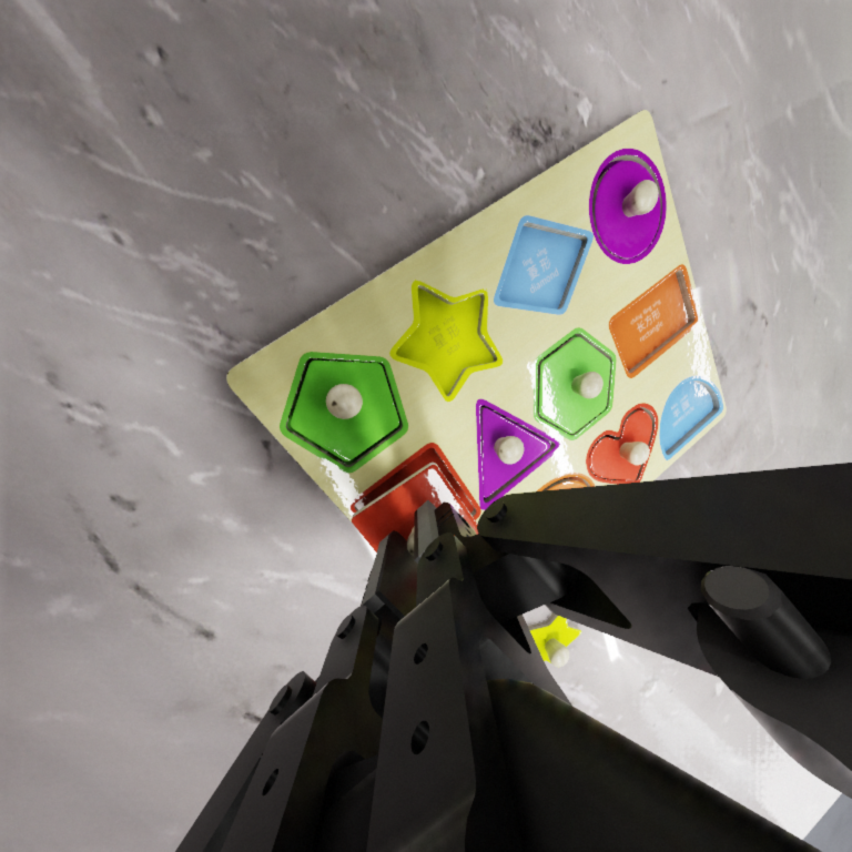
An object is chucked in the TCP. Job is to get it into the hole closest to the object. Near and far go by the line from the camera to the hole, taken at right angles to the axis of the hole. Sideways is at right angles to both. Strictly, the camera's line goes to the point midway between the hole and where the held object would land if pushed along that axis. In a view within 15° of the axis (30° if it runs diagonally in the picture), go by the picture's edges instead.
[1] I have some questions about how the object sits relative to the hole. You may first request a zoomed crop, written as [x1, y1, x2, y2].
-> [260, 390, 510, 640]
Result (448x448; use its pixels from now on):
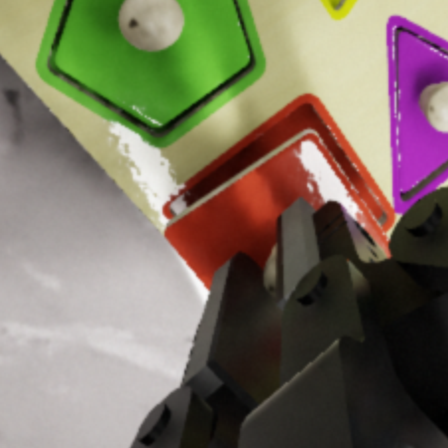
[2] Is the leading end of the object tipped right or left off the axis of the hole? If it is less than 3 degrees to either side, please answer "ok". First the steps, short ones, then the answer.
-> Leading end at [285, 240]
10 mm back along its center line: [289, 265]
If it were straight, that would be at [297, 263]
The difference has a component of 7.8 px left
At about 4.63 px/mm, that's 7.8 / 4.63 = 1.7 mm
Its tail end leans asin(1.7 / 10) = 10° that way, so its leading end points right
Answer: Right
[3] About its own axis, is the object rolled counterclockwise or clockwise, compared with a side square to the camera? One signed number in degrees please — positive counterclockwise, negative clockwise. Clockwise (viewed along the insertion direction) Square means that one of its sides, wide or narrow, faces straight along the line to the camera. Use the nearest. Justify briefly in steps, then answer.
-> Across its leading end, its midline runs from [214, 288] to [357, 192]
Square to the camera, that would run from [199, 257] to [369, 224]
So it's rolled about 25° counterclockwise
Answer: 25
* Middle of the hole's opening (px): [286, 214]
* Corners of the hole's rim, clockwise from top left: [164, 207], [309, 98], [391, 219], [265, 323]
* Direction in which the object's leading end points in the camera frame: [-0.11, -0.19, 0.98]
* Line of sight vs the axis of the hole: 31 degrees
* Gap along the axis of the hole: 11.0 mm
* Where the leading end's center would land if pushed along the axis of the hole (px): [274, 219]
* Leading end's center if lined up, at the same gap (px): [298, 234]
